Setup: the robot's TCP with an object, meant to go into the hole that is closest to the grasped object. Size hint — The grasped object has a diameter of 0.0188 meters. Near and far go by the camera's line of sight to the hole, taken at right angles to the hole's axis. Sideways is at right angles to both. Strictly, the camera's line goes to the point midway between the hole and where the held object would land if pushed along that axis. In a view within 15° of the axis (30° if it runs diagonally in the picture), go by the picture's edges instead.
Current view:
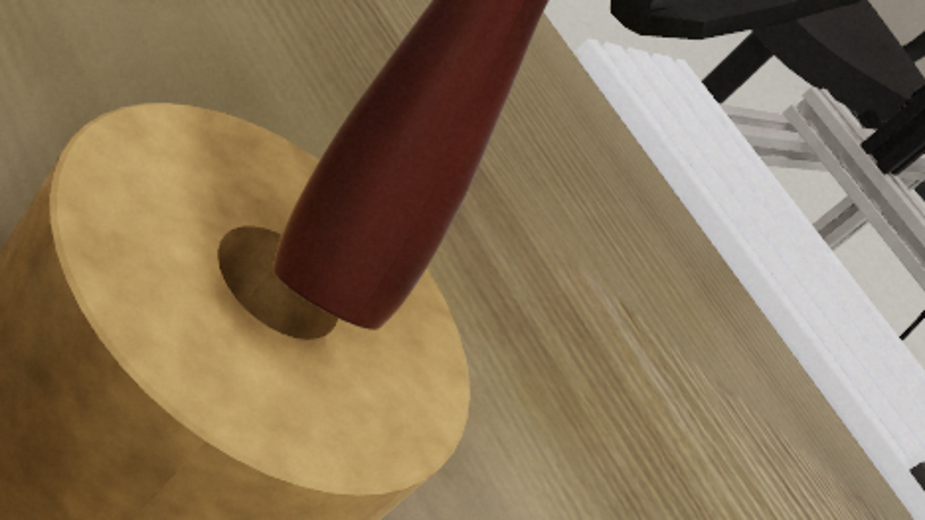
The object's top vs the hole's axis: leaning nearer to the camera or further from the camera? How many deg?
24.6° further

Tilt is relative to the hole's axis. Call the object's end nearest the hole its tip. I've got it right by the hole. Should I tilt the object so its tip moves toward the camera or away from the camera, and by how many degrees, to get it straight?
Tip away from the camera, 24.6°

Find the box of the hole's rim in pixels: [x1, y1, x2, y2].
[217, 226, 339, 339]

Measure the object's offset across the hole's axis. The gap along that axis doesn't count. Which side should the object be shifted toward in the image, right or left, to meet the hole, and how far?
Left, 6.3 mm

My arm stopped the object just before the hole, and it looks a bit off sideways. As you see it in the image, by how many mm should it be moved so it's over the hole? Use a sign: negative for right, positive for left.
+6.3 mm

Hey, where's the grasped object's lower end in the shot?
[325, 299]

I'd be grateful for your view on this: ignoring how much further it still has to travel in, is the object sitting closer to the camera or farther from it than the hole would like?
closer

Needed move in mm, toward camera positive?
-10.3 mm

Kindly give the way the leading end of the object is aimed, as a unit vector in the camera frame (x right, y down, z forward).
[-0.49, 0.85, 0.21]

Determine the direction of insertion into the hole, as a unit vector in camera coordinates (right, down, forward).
[-0.56, 0.58, 0.59]

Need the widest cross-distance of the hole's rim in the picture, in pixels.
143

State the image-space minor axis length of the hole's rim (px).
83

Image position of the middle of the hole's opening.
[280, 281]

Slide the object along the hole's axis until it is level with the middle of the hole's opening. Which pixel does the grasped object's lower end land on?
[284, 344]

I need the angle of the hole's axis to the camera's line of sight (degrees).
54.5

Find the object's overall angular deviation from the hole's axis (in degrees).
27.4
